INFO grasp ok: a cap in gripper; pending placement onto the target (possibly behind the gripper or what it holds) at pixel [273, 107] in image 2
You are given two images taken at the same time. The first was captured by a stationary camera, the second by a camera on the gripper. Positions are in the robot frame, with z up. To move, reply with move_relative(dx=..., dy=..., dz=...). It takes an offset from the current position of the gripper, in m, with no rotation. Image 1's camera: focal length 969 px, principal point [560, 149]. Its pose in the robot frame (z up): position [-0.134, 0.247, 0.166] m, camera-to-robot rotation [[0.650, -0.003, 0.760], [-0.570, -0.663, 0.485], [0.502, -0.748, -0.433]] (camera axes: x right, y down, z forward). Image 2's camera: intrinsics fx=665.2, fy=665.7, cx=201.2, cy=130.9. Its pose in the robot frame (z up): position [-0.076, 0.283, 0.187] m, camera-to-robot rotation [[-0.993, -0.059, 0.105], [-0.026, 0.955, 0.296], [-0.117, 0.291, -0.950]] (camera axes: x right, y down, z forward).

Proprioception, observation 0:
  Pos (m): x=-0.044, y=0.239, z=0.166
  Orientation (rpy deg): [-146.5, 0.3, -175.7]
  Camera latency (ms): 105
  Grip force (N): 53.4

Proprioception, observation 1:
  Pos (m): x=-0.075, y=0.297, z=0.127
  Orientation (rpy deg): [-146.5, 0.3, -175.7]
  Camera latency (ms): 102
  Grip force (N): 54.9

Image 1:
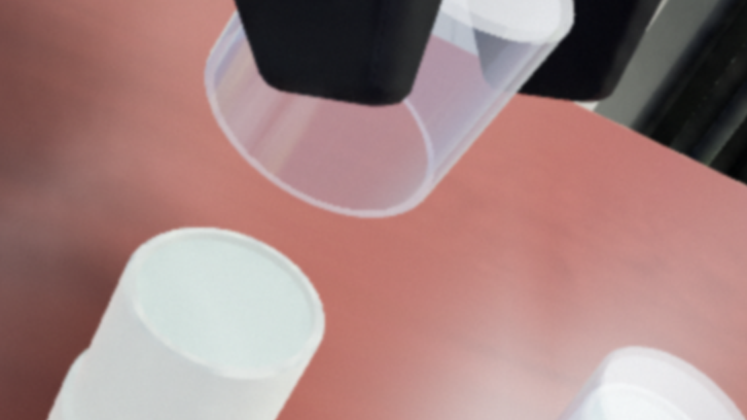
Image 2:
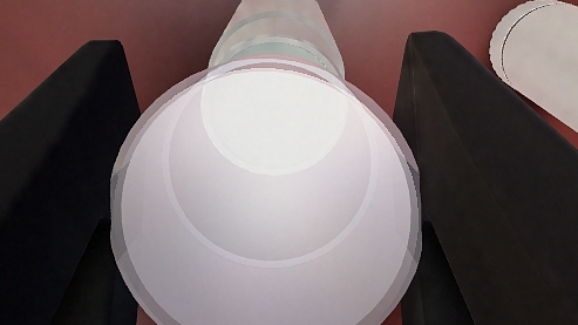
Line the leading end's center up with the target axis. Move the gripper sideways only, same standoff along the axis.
move_relative(dx=0.000, dy=0.000, dz=0.000)
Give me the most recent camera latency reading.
102 ms
